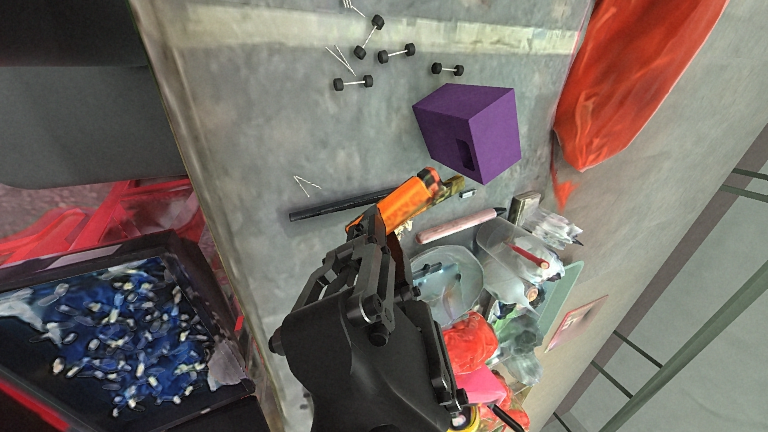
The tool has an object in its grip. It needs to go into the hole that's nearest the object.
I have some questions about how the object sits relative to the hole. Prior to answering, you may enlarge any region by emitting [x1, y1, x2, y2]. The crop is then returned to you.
[350, 110, 480, 240]
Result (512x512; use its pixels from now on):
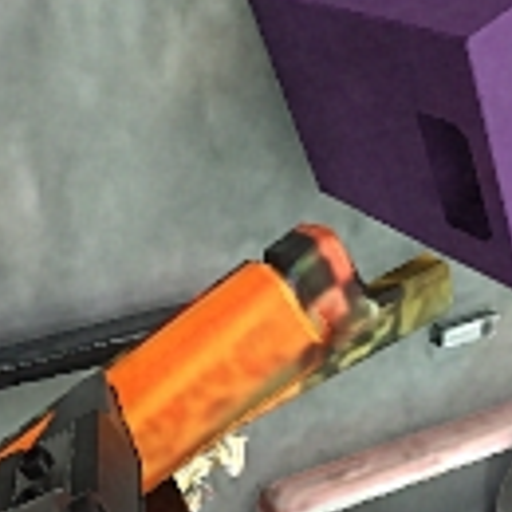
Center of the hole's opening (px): (455, 179)
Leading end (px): (348, 266)
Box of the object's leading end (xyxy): [312, 218, 381, 312]
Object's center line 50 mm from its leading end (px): (145, 417)
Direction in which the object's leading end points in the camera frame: [0.80, -0.60, 0.04]
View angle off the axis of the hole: 63 degrees
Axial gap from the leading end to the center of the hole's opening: 29 mm
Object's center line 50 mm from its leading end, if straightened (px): (142, 412)
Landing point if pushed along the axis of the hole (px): (461, 185)
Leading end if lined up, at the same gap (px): (342, 259)
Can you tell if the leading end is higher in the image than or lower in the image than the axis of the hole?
Lower
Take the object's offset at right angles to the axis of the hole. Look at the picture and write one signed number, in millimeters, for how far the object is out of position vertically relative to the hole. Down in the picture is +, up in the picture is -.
+2 mm
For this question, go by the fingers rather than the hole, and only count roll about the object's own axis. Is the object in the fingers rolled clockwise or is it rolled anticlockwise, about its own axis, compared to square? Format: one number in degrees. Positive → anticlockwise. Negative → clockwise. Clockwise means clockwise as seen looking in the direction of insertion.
9
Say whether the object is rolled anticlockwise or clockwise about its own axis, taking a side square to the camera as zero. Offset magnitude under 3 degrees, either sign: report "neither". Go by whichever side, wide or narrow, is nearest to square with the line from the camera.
Clockwise
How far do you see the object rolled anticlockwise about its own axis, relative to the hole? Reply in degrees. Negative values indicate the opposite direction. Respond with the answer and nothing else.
18
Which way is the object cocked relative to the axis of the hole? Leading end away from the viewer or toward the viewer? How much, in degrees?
Toward, 2 degrees
